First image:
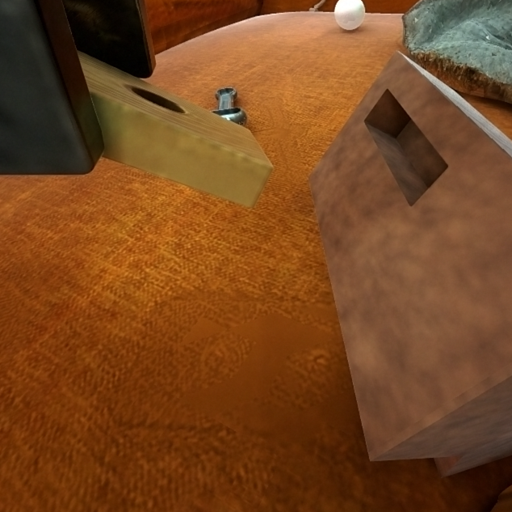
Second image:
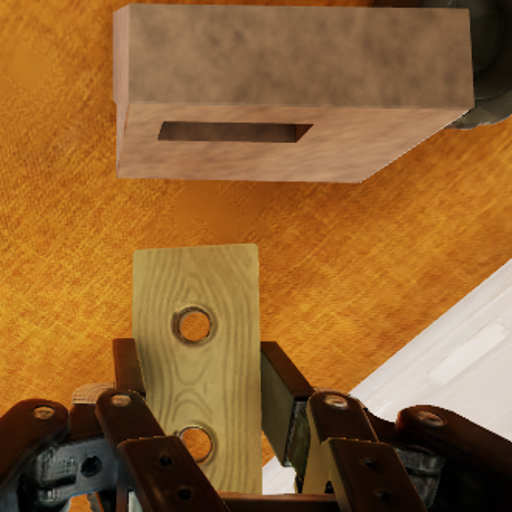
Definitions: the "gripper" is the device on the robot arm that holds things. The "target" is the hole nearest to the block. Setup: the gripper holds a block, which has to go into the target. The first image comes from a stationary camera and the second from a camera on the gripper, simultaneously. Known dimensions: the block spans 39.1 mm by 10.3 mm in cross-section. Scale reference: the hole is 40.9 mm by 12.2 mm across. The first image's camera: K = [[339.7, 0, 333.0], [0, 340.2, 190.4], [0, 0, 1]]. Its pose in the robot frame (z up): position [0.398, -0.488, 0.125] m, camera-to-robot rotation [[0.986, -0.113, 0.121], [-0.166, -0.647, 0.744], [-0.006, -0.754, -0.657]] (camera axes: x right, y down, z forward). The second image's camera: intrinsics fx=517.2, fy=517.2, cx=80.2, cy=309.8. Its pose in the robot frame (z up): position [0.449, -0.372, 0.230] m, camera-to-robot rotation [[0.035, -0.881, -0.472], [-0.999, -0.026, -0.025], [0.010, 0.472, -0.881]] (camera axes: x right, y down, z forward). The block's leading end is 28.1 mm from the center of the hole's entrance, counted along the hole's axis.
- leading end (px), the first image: (252, 162)
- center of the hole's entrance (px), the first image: (397, 139)
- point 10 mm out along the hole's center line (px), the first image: (367, 122)
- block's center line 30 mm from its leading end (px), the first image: (127, 111)
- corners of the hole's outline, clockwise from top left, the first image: (387, 87), (449, 166), (410, 207), (363, 121)
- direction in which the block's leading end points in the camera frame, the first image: [0.81, 0.34, 0.48]
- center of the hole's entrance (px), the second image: (232, 132)
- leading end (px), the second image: (194, 249)
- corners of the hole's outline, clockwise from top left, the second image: (162, 121), (314, 123), (296, 142), (156, 140)
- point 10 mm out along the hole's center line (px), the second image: (232, 166)
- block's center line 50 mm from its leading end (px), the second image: (195, 405)
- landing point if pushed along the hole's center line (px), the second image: (194, 166)
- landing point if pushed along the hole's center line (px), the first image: (338, 196)
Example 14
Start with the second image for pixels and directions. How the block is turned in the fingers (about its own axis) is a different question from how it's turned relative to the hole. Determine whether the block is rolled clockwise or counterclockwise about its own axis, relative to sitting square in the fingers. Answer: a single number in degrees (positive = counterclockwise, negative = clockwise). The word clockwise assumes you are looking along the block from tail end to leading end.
+18
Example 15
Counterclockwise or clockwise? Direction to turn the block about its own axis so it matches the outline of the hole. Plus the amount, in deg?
clockwise, 18°
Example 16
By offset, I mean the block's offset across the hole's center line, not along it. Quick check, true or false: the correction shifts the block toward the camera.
True
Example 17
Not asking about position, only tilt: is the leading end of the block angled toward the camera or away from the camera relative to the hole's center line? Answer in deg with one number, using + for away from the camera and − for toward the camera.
+1
